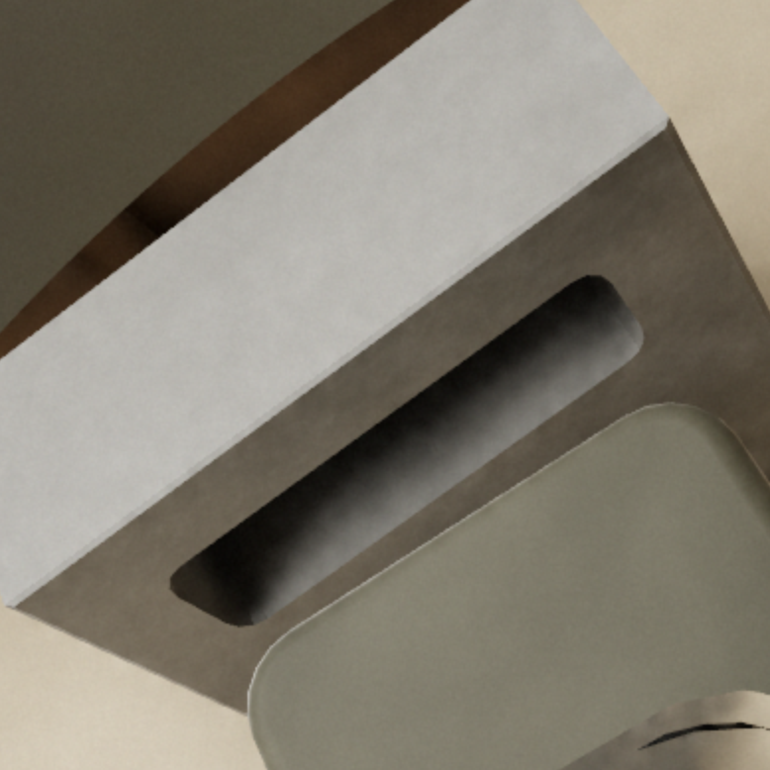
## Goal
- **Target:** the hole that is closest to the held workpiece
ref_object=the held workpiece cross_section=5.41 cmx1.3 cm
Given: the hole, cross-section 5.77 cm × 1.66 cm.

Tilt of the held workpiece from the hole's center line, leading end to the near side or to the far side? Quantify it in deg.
5° to the near side

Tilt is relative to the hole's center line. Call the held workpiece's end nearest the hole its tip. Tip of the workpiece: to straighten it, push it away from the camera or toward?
Away

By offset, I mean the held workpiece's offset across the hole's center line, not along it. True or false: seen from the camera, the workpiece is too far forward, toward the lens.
True

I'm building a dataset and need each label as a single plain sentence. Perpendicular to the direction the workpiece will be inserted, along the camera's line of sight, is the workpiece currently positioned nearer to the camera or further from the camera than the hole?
It is positioned nearer to the camera.

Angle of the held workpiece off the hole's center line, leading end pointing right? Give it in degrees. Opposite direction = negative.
0

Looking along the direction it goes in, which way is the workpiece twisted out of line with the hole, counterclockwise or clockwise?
It's twisted 4° clockwise out of line.

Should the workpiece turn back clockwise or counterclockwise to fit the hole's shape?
counterclockwise
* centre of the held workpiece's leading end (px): (471, 539)
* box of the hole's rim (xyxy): [169, 283, 642, 623]
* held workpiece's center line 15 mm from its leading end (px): (538, 662)
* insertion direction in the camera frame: [-0.44, -0.75, 0.49]
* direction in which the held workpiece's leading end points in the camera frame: [-0.46, -0.79, 0.41]
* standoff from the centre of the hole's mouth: 17.4 mm
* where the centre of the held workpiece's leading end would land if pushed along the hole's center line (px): (404, 417)
